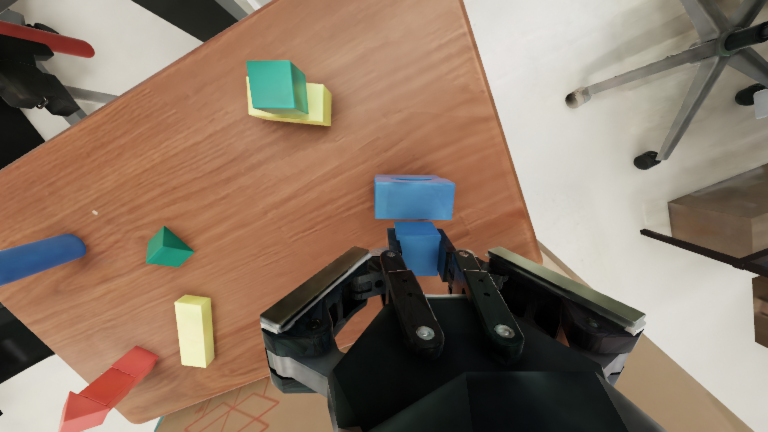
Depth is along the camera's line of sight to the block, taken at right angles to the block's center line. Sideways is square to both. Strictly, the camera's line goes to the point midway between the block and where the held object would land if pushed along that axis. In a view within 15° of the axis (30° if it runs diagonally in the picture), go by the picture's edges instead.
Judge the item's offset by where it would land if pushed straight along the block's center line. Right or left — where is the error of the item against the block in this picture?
Left

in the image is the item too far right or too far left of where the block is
too far left

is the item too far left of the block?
yes

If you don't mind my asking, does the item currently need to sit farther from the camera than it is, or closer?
closer
